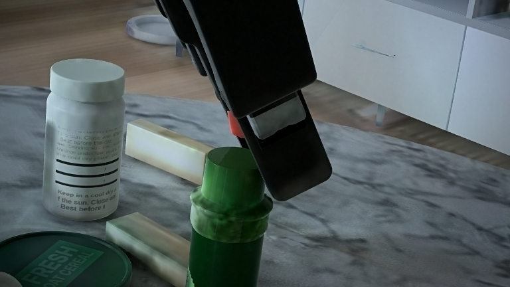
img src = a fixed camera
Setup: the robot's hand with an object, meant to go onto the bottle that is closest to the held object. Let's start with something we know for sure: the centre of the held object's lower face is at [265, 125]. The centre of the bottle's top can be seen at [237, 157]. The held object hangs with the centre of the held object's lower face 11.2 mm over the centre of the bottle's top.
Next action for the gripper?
Swing the object's top 15° to the right and 2° further from the camera, pivoting on its bottom. Shift the object 7.9 mm to the left and 3.9 mm nearer to the camera. Then guide it straight on.

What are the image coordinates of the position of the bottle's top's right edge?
[267, 161]

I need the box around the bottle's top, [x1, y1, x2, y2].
[206, 146, 267, 170]

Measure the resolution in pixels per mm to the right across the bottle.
3.0

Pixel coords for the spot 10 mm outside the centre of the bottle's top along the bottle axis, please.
[240, 130]

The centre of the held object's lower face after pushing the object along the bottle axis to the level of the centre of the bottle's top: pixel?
[261, 156]

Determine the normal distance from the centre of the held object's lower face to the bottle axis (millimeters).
8.8 mm
